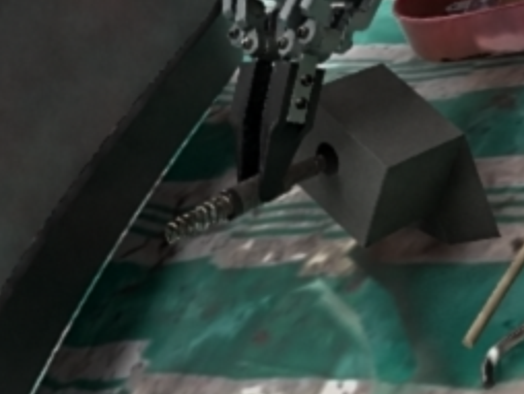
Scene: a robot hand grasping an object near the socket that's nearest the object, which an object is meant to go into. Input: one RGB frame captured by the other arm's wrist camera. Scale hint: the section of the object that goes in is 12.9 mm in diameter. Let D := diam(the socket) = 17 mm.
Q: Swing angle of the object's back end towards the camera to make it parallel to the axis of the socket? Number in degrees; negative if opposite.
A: -2
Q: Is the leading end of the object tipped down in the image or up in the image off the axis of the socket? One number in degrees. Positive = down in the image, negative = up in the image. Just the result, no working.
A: 1
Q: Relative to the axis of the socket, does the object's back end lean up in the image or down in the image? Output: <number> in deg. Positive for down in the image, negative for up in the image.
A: -1
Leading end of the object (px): (321, 162)
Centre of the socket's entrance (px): (327, 159)
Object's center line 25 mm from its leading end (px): (280, 180)
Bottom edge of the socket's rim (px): (333, 176)
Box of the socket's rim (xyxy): [316, 142, 339, 176]
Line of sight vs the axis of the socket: 55°
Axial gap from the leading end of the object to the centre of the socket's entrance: 0.33 cm
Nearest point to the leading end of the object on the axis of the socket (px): (322, 162)
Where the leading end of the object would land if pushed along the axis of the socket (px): (327, 160)
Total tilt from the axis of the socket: 2°
